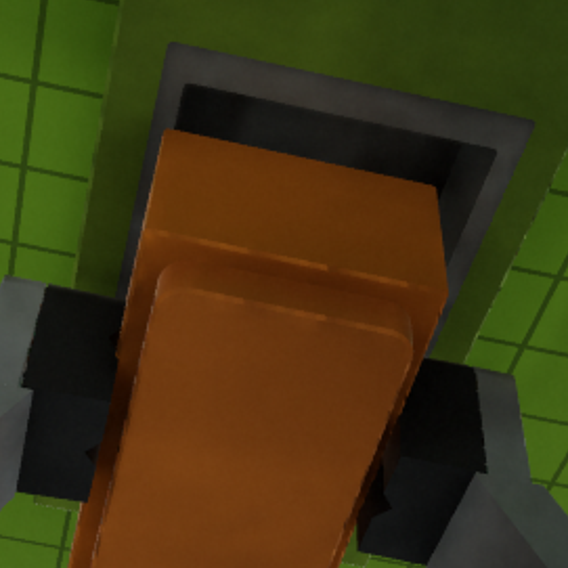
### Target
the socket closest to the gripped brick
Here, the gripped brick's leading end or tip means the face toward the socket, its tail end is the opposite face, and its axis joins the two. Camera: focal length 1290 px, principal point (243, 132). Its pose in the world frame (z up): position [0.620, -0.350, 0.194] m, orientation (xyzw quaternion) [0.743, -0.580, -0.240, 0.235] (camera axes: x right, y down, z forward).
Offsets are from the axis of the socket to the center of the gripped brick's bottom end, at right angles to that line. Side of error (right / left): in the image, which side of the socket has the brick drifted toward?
Left

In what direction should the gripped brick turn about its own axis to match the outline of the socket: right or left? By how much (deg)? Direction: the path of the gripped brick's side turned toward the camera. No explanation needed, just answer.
0°

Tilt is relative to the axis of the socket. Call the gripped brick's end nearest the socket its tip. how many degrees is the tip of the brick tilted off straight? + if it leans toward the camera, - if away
-6°

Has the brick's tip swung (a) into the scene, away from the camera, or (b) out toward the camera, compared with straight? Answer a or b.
a

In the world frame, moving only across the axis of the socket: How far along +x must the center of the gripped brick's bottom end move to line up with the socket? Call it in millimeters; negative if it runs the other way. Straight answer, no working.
2.8

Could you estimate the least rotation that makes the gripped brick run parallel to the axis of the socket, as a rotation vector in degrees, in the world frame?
[0, -6, 0]

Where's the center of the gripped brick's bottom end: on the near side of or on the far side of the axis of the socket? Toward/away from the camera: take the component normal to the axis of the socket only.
far side

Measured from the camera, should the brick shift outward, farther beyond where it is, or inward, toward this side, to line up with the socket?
Inward

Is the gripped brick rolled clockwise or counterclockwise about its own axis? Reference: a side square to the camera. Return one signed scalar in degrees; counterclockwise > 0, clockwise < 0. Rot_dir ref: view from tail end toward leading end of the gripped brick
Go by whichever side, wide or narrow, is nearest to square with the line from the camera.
-9

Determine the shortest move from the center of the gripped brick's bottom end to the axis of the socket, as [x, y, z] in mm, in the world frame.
[2.8, -3.5, 0.0]

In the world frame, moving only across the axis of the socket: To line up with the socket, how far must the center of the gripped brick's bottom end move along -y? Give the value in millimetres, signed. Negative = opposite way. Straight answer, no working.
3.5

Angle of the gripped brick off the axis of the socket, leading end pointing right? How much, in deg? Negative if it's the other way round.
-1

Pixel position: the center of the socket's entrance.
(276, 317)

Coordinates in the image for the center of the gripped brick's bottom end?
(241, 358)

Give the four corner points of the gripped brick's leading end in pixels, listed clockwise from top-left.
(164, 126), (437, 185), (303, 544), (81, 501)

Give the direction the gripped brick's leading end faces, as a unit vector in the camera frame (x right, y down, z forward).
[0.06, -0.54, 0.84]

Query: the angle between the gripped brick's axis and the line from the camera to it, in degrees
43°

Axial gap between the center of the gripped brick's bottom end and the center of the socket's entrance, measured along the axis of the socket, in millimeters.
5.6 mm

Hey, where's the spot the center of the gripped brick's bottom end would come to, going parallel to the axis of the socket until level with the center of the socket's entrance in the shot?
(245, 326)
